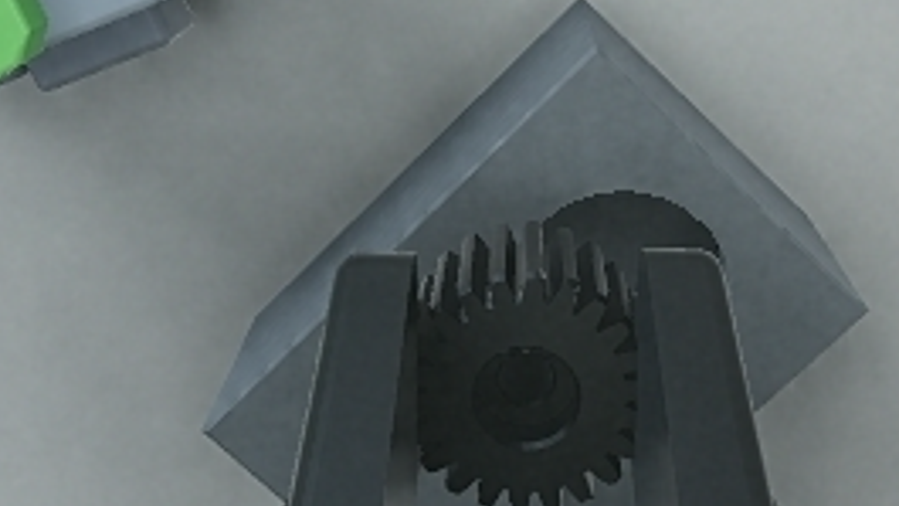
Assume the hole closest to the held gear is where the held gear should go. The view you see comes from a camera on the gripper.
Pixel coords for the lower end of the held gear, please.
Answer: (525, 329)
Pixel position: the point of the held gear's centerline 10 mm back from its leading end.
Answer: (526, 386)
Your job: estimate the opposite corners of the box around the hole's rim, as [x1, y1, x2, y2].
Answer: [511, 191, 731, 396]
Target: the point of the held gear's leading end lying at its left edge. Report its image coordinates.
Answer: (411, 341)
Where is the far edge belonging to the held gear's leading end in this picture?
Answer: (538, 437)
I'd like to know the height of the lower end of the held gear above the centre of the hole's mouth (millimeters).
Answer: 11.9
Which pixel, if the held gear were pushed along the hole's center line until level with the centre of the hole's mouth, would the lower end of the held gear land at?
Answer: (524, 271)
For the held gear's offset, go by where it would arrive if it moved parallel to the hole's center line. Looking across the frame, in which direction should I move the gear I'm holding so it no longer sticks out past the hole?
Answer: To the right.
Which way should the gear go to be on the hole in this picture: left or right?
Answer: right
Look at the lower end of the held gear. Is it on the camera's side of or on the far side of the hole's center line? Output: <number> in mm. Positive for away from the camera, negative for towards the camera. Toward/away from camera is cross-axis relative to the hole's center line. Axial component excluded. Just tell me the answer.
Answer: -3.9
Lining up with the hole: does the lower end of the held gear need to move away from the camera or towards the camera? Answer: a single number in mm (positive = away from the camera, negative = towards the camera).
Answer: 3.9
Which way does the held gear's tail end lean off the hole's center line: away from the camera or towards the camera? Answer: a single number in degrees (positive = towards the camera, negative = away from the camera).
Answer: 2
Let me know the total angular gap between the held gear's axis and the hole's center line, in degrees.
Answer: 2
